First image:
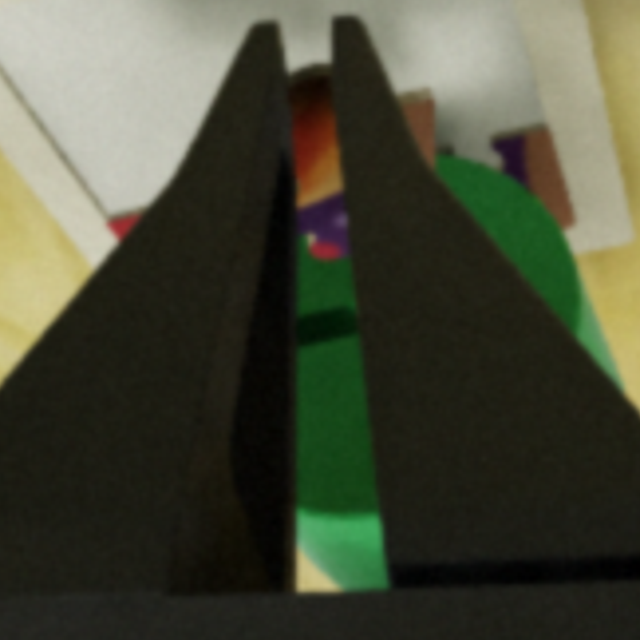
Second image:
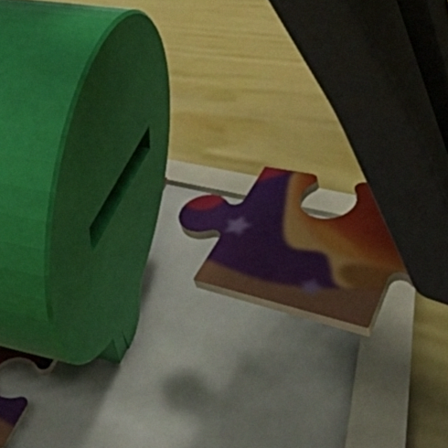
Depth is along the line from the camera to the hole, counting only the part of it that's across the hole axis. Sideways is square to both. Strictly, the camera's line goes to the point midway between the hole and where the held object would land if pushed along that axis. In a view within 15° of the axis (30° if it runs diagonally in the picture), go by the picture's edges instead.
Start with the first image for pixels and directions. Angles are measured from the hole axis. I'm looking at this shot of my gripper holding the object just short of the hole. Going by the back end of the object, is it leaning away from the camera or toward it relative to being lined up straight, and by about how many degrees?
Toward the camera, 16°

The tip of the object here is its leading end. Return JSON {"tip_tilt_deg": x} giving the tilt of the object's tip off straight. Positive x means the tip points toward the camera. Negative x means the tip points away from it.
{"tip_tilt_deg": -16}

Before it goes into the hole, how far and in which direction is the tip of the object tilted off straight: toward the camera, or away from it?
16° away from the camera

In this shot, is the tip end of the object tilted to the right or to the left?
It's tilted to the left.

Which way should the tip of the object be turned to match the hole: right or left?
Right

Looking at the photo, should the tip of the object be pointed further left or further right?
It should be pointed further right.

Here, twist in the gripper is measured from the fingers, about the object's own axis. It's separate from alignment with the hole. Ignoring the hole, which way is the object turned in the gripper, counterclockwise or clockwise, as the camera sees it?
It's turned counterclockwise in the gripper.

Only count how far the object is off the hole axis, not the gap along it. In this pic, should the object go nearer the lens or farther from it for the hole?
Nearer

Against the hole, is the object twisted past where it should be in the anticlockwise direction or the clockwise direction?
anticlockwise

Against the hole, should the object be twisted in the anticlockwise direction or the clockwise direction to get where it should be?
clockwise
